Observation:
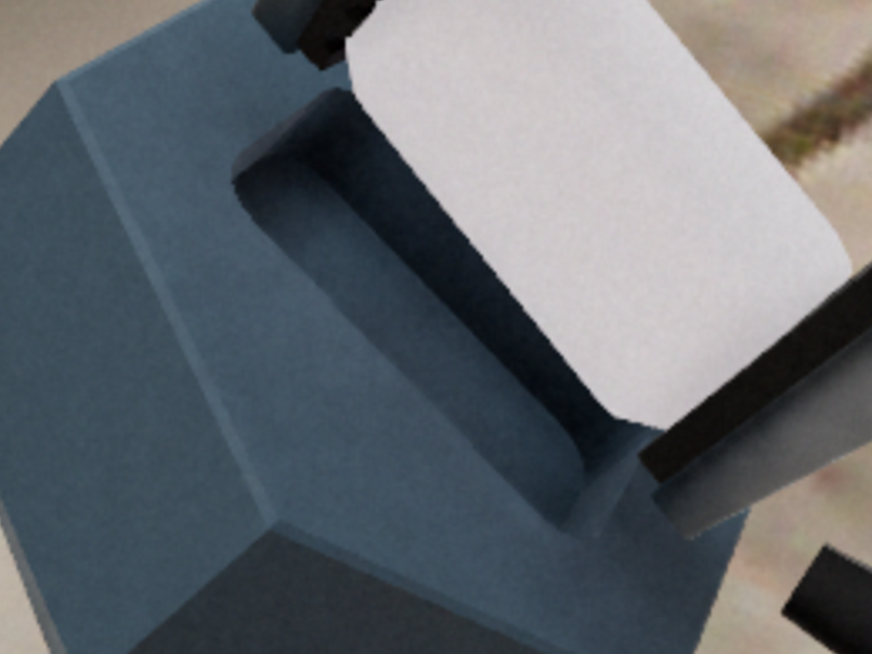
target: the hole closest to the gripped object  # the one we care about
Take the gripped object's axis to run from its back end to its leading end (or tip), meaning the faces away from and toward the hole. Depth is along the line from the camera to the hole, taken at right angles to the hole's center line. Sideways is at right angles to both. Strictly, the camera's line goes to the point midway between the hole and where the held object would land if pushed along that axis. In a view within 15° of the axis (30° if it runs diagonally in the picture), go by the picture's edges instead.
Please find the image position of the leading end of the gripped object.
[535, 228]

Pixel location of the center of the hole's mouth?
[459, 303]

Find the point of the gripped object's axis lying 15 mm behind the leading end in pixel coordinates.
[662, 109]

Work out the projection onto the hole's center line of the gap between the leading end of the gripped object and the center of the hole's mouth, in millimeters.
11.6 mm

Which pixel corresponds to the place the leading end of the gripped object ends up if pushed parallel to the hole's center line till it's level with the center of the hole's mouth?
[444, 310]

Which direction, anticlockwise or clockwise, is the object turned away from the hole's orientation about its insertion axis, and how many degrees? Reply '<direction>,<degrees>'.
clockwise,12.2

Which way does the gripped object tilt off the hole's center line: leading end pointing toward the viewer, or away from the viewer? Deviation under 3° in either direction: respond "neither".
neither

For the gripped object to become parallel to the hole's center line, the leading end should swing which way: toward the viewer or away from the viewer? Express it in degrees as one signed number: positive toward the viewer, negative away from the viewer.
+0.3

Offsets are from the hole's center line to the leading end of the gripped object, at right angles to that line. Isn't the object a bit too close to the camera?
Yes

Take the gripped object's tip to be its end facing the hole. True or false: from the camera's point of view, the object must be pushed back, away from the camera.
True
